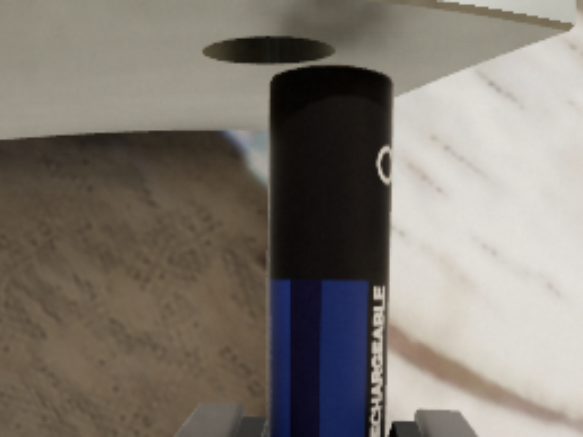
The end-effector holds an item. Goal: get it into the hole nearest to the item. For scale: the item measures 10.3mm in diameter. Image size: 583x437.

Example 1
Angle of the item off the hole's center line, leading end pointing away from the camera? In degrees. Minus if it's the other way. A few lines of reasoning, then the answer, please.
If it were straight, the item would be seen about 78° from end-on
It's seen about 78° from end-on
Its back end leans 78 - 78 = 0°
So: 0
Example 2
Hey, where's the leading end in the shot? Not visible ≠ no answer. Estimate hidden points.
[332, 73]
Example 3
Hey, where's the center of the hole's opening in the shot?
[268, 51]
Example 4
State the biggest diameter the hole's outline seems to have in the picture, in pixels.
132
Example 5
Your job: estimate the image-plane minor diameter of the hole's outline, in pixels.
28
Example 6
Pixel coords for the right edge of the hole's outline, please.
[335, 51]
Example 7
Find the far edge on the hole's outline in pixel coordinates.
[270, 64]
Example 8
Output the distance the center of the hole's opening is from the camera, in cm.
8.2 cm
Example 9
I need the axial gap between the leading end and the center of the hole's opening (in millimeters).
2.7
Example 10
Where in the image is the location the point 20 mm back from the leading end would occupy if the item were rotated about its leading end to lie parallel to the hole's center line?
[329, 301]
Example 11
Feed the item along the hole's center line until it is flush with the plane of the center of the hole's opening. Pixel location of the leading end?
[332, 43]
